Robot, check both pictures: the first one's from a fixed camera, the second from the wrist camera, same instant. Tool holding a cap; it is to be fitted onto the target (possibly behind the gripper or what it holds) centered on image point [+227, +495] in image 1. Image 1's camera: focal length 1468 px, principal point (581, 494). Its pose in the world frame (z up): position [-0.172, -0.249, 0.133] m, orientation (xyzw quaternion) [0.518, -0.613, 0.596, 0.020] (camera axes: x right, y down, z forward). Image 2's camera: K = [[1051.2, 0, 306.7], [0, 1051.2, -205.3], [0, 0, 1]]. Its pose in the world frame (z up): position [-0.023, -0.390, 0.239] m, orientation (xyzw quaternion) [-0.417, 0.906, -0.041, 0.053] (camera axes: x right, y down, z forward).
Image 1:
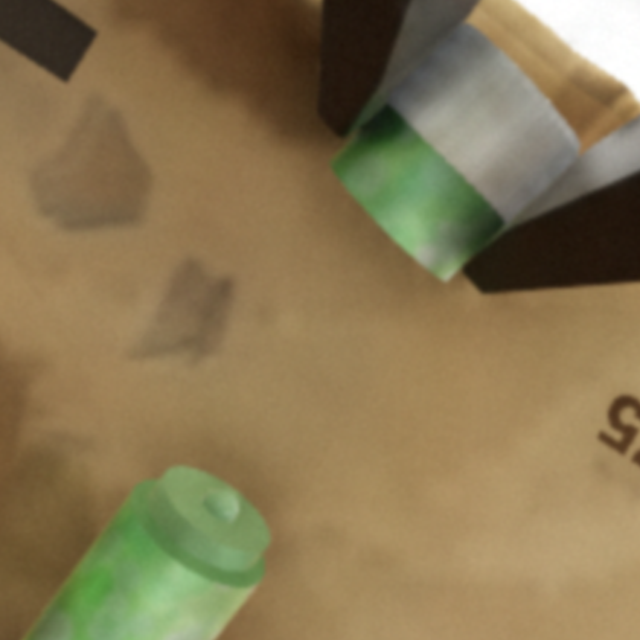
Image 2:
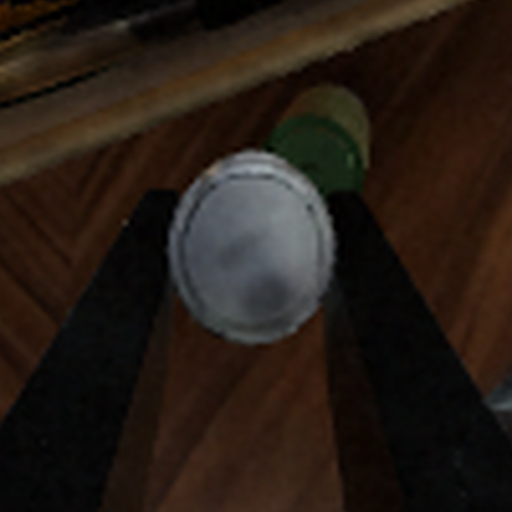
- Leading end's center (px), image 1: (388, 221)
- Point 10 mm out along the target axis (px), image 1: (276, 434)
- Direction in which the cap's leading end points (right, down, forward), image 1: [-0.73, 0.67, 0.14]
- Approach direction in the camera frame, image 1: [-0.64, 0.71, 0.29]
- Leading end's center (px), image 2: (252, 226)
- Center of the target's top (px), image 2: (308, 178)
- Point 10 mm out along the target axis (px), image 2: (304, 193)
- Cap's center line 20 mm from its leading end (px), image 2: (254, 252)
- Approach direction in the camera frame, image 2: [0.06, 0.12, 0.99]
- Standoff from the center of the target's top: 37.6 mm
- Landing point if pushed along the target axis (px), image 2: (277, 162)
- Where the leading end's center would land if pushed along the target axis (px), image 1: (198, 461)

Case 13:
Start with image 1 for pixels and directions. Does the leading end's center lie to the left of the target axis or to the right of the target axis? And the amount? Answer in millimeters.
Left, 5.1 mm

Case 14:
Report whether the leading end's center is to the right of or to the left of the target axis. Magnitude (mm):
Left, 5.1 mm

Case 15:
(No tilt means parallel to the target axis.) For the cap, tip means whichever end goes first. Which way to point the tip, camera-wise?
Away from the camera.

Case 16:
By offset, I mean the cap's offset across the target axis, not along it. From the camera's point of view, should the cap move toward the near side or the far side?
Toward the near side.

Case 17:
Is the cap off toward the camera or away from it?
away
